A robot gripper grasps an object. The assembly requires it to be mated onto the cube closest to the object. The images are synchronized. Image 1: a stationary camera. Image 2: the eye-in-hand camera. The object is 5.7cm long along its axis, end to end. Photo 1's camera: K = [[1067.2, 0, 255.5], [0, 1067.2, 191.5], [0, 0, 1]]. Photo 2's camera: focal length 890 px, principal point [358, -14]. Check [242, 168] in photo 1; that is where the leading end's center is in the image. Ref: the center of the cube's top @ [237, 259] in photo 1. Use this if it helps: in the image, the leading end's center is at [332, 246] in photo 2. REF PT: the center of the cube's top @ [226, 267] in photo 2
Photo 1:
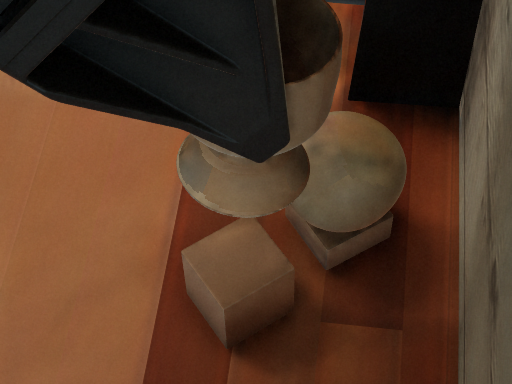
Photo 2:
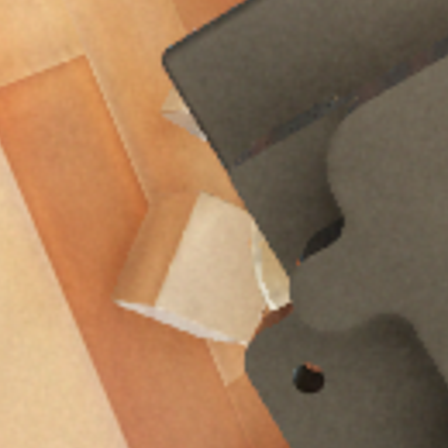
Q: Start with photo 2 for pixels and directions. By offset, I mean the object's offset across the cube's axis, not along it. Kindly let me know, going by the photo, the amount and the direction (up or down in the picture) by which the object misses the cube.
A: Up, 5 mm

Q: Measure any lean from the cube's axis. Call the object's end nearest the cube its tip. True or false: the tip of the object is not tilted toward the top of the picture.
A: True

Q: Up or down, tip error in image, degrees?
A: Down 8°

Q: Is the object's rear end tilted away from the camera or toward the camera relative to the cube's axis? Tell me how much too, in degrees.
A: 1° away

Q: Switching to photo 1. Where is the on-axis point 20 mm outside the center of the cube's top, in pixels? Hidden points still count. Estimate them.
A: [235, 227]

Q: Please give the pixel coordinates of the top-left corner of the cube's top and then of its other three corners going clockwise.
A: [179, 249], [251, 211], [295, 269], [221, 310]

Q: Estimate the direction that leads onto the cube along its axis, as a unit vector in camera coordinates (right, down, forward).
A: [0.02, 0.57, 0.82]

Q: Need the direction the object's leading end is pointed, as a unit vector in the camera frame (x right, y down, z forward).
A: [-0.07, 0.65, 0.76]

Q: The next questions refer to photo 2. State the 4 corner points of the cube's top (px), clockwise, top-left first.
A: [202, 188], [291, 234], [249, 348], [152, 305]

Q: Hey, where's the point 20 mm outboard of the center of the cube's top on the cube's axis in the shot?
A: [266, 269]

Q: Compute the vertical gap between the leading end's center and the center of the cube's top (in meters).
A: 0.047

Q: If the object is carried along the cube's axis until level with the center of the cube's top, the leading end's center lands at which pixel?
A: [227, 245]

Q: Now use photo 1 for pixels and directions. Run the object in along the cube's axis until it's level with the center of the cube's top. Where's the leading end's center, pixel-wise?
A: [246, 248]
